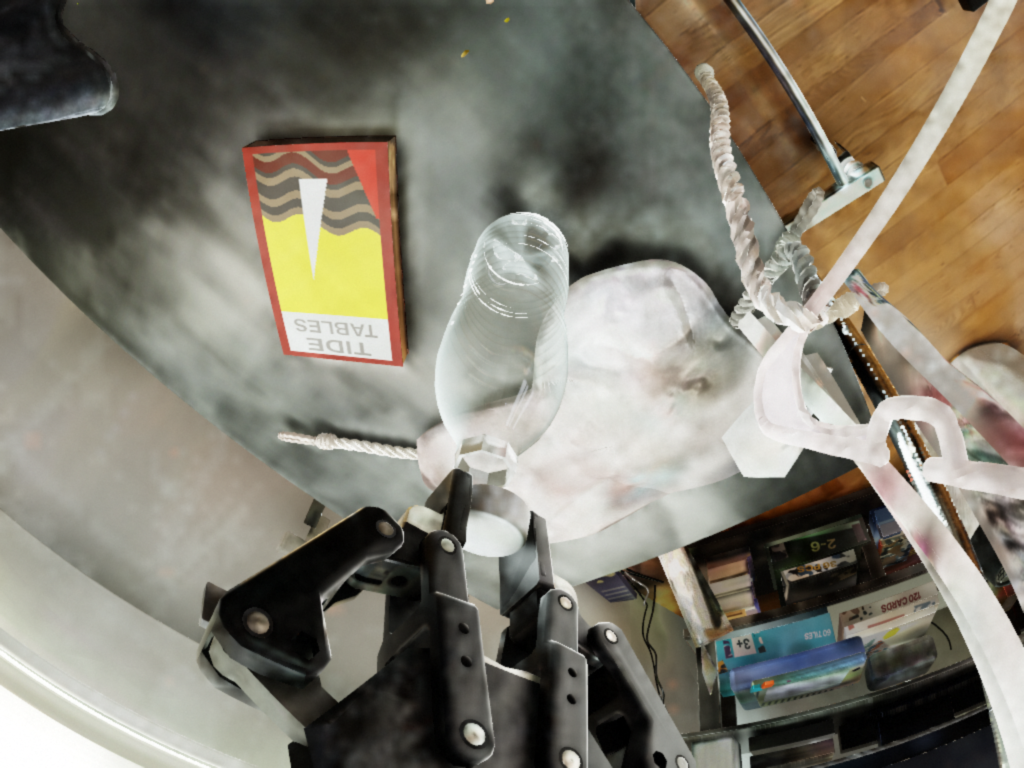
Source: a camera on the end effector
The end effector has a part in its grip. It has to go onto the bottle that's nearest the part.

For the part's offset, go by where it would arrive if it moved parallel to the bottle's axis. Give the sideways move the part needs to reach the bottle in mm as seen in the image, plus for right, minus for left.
-5 mm
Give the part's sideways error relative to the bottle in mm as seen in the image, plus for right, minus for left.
+5 mm
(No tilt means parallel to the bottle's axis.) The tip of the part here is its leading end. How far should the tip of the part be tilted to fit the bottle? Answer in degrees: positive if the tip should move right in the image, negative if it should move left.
-3.3°
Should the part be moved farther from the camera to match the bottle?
Yes
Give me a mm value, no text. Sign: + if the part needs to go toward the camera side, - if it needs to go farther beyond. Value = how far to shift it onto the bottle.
-2
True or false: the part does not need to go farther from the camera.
False
